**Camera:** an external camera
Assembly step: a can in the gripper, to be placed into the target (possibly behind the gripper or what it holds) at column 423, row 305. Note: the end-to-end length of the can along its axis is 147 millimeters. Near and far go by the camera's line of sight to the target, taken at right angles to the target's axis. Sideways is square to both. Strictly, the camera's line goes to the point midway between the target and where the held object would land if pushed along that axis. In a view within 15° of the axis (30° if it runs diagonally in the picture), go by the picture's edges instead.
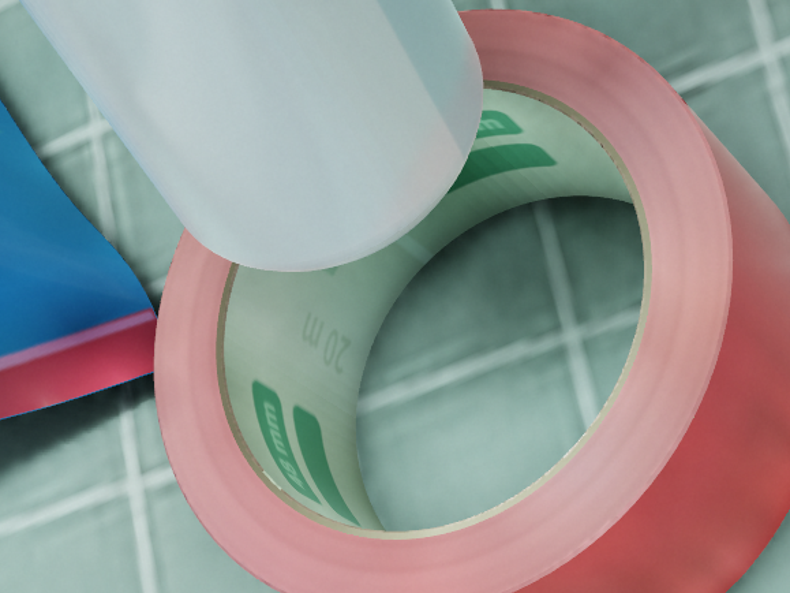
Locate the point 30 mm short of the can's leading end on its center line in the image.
(263, 32)
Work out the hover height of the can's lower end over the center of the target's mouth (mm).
19.9 mm
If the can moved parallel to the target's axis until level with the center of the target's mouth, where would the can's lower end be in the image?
(399, 204)
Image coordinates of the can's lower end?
(341, 156)
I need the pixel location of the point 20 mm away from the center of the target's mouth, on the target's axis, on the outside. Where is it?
(364, 260)
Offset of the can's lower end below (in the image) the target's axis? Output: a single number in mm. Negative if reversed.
-10.2
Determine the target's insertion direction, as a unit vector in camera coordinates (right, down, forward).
[0.50, 0.26, 0.83]
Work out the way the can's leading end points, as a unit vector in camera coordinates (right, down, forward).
[0.40, 0.48, 0.78]
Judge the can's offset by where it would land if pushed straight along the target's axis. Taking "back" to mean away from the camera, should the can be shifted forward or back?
forward
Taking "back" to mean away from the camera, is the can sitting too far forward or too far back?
too far back
